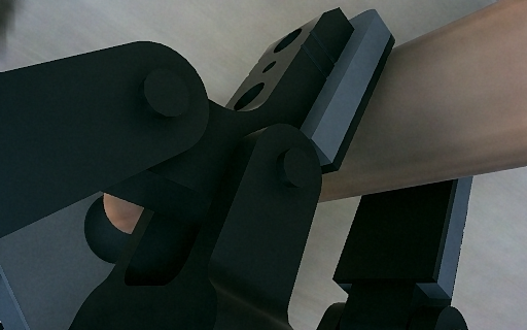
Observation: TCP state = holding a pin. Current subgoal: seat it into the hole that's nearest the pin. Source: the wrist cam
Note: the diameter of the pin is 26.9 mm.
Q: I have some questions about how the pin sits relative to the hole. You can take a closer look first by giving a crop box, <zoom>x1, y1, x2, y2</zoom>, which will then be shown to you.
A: <zoom>0, 150, 170, 320</zoom>
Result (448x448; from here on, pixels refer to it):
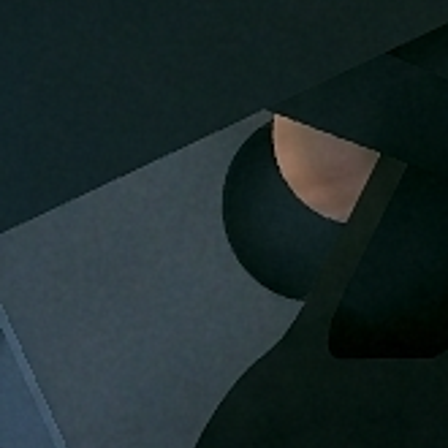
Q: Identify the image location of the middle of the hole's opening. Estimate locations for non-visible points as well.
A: [315, 204]
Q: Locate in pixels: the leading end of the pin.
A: [354, 137]
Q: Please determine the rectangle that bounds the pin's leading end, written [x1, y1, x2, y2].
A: [270, 54, 431, 222]
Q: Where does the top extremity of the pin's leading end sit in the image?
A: [333, 55]
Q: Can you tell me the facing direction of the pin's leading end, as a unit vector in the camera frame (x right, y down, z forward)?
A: [-0.64, 0.19, 0.74]
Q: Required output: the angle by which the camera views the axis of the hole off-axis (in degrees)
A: 29
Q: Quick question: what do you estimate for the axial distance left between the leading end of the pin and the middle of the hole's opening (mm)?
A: 14
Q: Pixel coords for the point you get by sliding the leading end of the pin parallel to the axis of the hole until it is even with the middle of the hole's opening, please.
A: [310, 151]
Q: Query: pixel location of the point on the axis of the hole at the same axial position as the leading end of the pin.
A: [360, 193]
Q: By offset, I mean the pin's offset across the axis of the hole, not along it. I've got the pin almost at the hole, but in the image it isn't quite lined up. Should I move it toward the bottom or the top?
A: bottom
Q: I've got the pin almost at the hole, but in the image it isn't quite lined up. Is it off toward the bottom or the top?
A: top
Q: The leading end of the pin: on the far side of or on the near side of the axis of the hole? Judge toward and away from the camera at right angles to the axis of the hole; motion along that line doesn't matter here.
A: far side
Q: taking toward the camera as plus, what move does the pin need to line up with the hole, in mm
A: +2 mm
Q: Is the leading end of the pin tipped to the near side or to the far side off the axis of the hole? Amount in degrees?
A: 6° to the far side
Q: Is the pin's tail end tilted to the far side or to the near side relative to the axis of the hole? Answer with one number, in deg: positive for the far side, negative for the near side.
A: -6
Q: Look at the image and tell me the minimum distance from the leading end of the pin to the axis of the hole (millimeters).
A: 9
